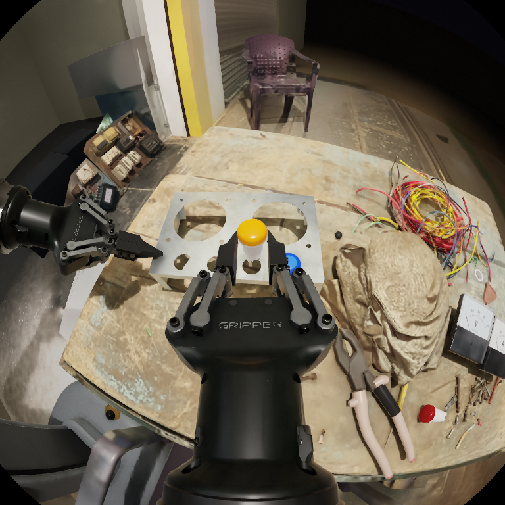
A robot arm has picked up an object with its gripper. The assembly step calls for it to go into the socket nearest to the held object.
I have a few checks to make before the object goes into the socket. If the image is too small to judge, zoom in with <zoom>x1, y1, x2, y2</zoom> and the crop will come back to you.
<zoom>190, 210, 290, 310</zoom>
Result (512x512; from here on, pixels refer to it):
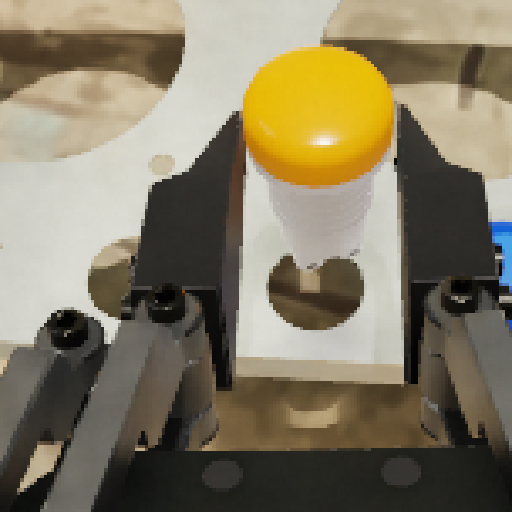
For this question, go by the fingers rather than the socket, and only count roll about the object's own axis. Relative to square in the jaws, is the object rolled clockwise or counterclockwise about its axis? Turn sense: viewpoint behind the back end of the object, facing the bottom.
Counterclockwise
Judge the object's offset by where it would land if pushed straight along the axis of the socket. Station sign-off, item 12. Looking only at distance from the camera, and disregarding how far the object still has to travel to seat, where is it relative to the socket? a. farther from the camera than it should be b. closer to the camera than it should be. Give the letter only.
a
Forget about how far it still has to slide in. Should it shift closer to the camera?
Yes
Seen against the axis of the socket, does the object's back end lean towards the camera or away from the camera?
Away
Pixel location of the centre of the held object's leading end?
[323, 245]
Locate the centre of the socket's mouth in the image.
[316, 286]
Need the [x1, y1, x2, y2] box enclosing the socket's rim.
[267, 244, 364, 330]
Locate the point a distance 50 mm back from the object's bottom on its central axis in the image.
[317, 93]
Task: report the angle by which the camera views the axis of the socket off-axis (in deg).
28°
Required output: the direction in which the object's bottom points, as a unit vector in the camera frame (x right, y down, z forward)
[0.02, 0.55, 0.84]
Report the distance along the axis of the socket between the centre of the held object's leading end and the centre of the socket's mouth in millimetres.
15.0 mm
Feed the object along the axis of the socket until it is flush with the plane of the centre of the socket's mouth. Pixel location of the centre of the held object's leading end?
[323, 278]
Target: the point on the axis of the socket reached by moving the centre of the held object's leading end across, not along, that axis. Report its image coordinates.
[314, 253]
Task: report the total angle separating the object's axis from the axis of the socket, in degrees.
2°
